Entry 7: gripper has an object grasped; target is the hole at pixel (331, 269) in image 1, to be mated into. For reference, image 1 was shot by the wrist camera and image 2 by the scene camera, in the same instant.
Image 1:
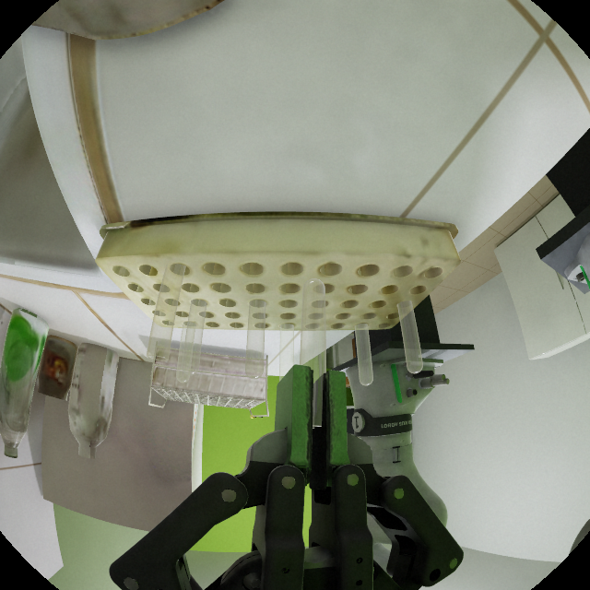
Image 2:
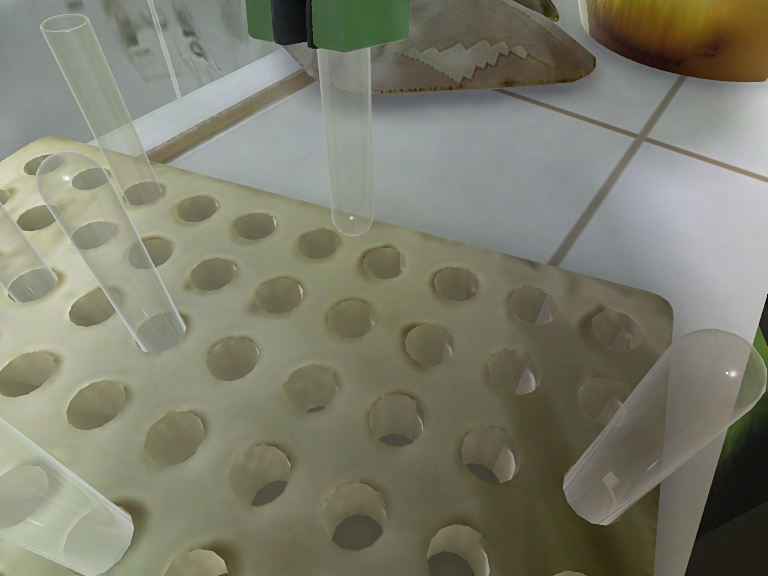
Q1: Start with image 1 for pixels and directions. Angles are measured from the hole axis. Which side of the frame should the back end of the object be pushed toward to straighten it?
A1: Right
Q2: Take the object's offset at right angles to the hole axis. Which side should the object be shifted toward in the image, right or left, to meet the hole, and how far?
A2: Right, 9.4 mm
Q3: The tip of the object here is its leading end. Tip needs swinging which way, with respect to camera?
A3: Toward the camera.
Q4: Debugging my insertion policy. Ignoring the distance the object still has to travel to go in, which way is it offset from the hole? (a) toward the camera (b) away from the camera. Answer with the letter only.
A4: a
